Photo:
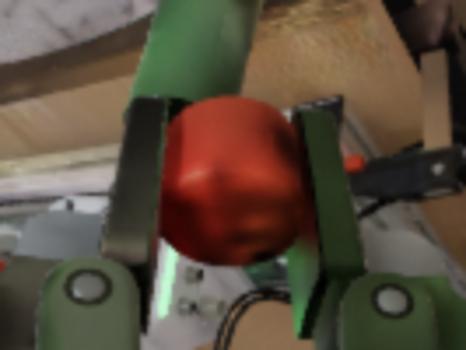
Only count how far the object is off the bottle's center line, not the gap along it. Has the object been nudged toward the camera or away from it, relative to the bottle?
Toward it
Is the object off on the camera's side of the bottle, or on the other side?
the camera's side
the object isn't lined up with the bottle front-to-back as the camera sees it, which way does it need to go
back, away from the camera
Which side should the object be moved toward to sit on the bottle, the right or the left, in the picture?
left
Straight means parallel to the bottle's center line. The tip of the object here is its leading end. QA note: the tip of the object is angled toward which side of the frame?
Left
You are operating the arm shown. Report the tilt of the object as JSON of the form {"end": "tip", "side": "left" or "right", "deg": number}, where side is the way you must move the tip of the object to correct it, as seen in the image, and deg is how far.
{"end": "tip", "side": "right", "deg": 7}
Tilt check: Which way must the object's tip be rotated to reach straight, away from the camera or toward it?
The tip must be rotated 16° toward the camera.
